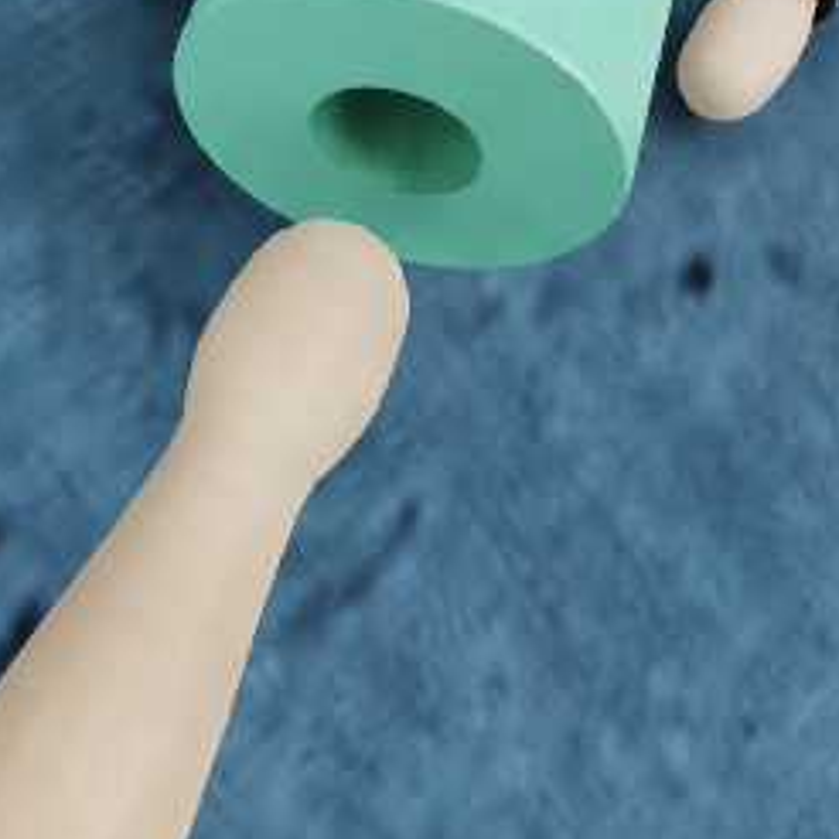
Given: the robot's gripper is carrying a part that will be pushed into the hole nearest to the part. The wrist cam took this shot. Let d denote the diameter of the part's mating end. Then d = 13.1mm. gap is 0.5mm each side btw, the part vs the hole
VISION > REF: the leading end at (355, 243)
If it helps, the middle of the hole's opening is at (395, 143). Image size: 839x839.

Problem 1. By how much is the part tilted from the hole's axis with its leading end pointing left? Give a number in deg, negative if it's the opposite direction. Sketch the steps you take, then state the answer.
Leading end at (355, 243)
30 mm back along its center line: (178, 586)
If it were straight, that would be at (232, 629)
The difference has a component of 63.1 px left
At about 15.73 px/mm, that's 63.1 / 15.73 = 4.0 mm
Its rear end leans asin(4.0 / 30) = 8° that way, so its leading end points right
Answer: -8
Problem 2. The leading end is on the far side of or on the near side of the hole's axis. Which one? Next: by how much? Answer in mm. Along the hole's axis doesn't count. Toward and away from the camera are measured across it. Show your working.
Leading end at (355, 243), hole at (395, 143)
Gap along the axis ≈ 10.6 mm
Pushed straight in, it lands at (391, 130)
Its miss has a component of 11.5 px to the near side
Scale that way ≈ 7.06 px/mm
Offset = 11.5 / 7.06 = 1.6 mm
Answer: 1.6 mm to the near side
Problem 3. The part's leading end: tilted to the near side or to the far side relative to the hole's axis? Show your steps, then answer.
If it were straight, the part would be seen about 61° from end-on
It's seen about 53° from end-on
Its rear end leans 61 - 53 = 8° to the near side, so its leading end points to the far side
Answer: Far side
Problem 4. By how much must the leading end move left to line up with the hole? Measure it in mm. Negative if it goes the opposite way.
-0.6
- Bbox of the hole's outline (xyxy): [309, 87, 482, 195]
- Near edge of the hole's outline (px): (411, 93)
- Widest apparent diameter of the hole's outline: 179 px
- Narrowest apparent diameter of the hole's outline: 98 px
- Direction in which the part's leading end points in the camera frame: [0.37, -0.73, 0.58]
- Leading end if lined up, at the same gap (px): (360, 255)
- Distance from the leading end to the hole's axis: 1.7 mm
